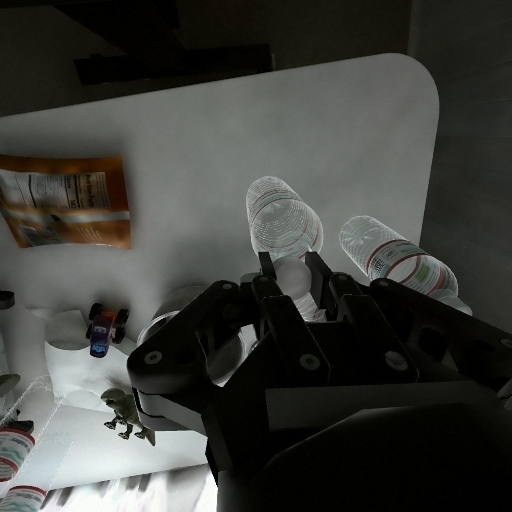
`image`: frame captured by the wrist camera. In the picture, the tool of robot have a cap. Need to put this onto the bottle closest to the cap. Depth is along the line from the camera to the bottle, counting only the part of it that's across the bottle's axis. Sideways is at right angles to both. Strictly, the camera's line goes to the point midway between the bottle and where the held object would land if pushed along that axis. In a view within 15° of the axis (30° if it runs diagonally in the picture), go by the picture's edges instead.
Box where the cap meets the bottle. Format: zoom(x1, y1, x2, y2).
zoom(210, 220, 340, 350)
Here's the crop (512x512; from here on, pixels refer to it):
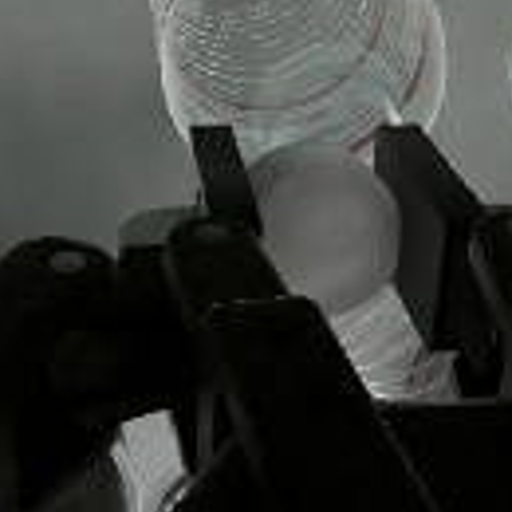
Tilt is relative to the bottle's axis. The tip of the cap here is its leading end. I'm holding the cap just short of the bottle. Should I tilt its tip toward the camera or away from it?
Toward the camera.
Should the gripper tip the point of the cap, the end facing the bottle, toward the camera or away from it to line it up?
Toward the camera
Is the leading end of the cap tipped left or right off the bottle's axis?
Left
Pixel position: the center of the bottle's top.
(336, 136)
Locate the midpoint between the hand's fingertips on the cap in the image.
(299, 173)
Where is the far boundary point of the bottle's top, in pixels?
(360, 195)
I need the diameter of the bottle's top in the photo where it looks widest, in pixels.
151
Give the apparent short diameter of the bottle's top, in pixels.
130
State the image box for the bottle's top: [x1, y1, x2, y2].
[264, 68, 409, 200]
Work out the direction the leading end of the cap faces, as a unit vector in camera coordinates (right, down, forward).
[-0.07, -0.24, 0.97]
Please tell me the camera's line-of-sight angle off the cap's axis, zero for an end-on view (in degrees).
22
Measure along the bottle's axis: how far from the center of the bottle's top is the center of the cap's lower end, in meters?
0.0257 m
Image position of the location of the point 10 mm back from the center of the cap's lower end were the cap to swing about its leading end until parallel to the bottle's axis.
(319, 253)
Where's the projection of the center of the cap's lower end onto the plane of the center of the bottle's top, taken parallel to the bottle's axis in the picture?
(281, 151)
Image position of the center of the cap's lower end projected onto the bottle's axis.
(370, 205)
